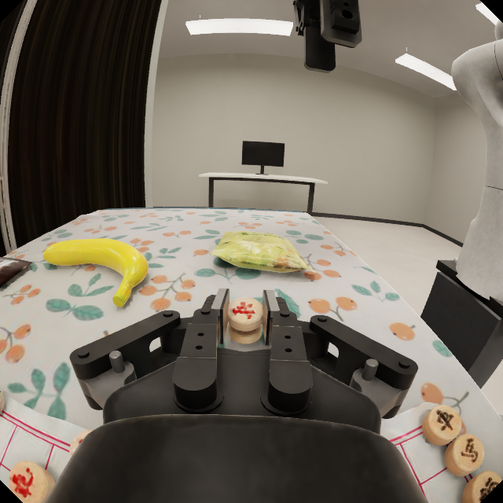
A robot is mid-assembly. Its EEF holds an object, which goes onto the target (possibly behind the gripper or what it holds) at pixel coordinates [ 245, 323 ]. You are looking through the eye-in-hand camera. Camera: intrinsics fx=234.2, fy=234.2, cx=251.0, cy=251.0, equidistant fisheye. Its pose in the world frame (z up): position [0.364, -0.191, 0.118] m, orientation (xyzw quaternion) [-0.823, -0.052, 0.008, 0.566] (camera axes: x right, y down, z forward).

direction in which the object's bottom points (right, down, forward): [-0.03, 0.85, 0.52]
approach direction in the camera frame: [-0.05, 0.93, 0.36]
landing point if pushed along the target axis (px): (244, 328)
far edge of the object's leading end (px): (245, 306)
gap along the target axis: 8.8 mm

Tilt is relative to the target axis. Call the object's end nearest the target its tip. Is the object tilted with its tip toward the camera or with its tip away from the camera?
It's tilted 10° with its tip away from the camera.

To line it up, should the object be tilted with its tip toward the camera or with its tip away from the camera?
Tilt it 10° with its tip toward the camera.

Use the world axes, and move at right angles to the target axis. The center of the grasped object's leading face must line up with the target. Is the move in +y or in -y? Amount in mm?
+y, 5.0 mm

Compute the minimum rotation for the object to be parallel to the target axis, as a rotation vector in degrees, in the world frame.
[-10, 0, 0]
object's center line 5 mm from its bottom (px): (245, 313)

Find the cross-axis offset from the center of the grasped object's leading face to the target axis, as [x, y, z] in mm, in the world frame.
[-0.2, 5.0, 0.0]
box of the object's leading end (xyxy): [227, 306, 263, 332]
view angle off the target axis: 51 degrees

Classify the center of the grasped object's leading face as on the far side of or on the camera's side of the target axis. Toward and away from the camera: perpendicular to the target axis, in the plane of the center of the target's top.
camera's side

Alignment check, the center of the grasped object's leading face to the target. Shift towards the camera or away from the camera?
away
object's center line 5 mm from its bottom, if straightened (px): (245, 312)
